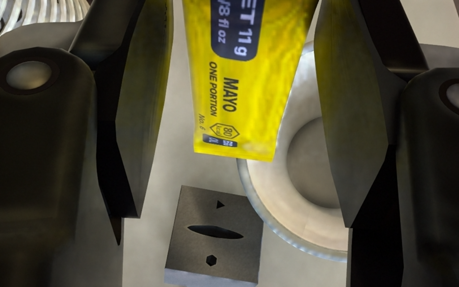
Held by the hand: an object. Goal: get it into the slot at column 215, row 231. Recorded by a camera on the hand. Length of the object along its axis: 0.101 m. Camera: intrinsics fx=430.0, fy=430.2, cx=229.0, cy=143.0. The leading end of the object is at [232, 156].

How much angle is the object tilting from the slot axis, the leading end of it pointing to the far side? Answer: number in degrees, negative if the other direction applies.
6
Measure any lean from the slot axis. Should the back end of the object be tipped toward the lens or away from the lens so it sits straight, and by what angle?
Away from the lens, 6°
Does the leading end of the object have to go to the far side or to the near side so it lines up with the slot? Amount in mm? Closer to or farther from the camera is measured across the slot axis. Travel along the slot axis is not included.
near side, 4 mm
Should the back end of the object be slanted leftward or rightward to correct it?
It should be slanted rightward.
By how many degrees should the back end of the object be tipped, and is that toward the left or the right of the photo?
5°, toward the right.
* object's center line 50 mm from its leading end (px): [240, 85]
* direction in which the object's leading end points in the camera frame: [-0.03, 0.41, 0.91]
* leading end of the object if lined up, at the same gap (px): [239, 169]
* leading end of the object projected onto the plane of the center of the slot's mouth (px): [211, 222]
